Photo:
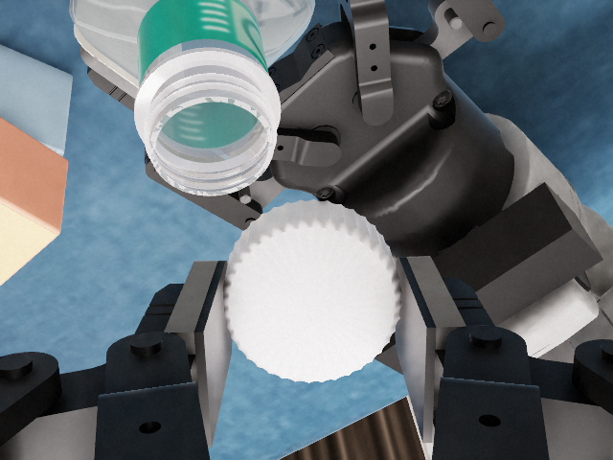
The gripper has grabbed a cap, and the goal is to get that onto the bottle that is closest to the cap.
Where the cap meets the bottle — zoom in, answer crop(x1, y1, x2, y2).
crop(120, 20, 500, 400)
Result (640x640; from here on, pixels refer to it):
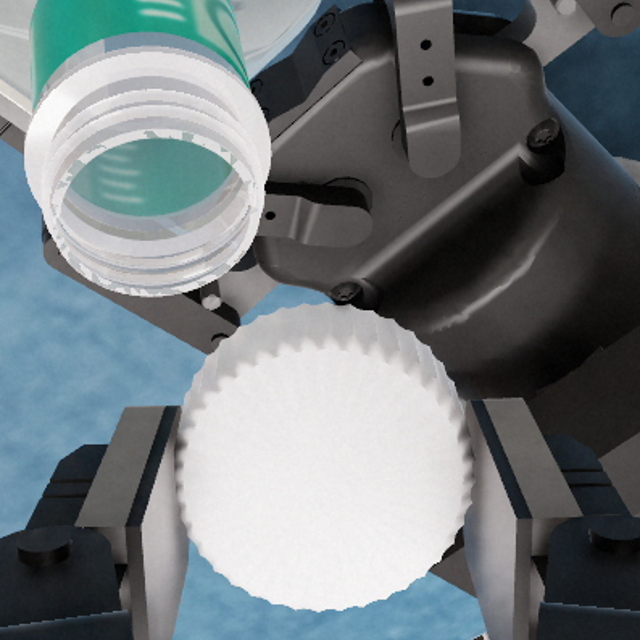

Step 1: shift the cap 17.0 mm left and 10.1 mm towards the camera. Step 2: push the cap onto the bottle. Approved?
No. Tilt the cap's tail end 6° right and 26° away from the camera, pivoting on its leading end. Then make that move, and slide it straight on.

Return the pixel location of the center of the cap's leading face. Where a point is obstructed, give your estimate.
[321, 436]

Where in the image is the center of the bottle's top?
[156, 217]

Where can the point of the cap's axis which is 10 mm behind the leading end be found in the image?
[322, 468]

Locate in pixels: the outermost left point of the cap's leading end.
[181, 456]

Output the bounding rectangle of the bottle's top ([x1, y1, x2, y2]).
[50, 129, 260, 296]

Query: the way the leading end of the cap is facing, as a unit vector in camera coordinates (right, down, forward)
[-0.01, -0.32, 0.95]

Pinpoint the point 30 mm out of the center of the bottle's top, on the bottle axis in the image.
[173, 361]

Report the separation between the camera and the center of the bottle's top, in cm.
18.1 cm

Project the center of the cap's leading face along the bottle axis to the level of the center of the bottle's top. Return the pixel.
[279, 251]

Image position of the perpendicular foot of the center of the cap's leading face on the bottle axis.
[179, 407]
